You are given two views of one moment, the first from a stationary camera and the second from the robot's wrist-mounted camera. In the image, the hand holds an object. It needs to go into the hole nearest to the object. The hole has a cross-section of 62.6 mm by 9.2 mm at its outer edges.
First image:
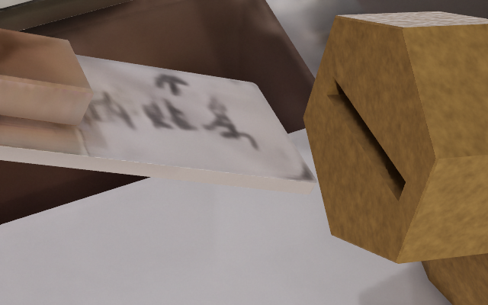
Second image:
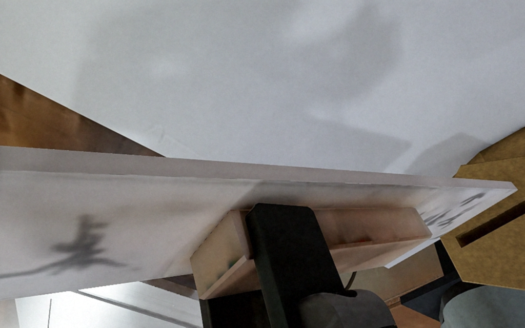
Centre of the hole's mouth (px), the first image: (364,136)
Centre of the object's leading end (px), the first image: (283,137)
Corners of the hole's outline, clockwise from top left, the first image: (332,75), (405,182), (398,201), (326,94)
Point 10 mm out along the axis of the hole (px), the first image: (340,138)
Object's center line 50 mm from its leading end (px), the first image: (164,120)
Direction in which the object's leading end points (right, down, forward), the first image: [0.83, 0.11, 0.54]
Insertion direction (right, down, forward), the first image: [0.90, -0.07, 0.43]
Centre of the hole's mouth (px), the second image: (497,220)
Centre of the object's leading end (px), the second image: (471,212)
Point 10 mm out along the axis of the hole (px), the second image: (488,218)
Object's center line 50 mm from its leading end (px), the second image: (430,214)
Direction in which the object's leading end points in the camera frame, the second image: [0.80, 0.06, 0.60]
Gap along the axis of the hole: 33.2 mm
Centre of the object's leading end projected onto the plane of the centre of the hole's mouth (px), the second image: (500,220)
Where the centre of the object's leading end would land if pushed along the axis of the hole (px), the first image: (363,131)
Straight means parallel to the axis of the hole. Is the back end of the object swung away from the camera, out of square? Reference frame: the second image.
No
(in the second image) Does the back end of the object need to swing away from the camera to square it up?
Yes
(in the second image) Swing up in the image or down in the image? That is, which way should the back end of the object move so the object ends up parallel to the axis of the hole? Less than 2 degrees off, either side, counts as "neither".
Up
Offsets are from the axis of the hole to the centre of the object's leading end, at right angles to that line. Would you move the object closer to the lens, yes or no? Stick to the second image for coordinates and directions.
No
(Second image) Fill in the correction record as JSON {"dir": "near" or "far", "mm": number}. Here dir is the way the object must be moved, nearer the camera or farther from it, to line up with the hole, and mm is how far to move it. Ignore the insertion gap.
{"dir": "far", "mm": 2.0}
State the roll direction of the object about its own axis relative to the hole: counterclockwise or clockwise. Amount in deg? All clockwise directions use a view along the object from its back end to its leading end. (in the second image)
Counterclockwise, 0.5 degrees
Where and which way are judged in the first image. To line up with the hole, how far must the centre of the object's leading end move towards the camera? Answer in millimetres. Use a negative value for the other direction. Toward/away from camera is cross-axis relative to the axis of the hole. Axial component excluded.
0.5
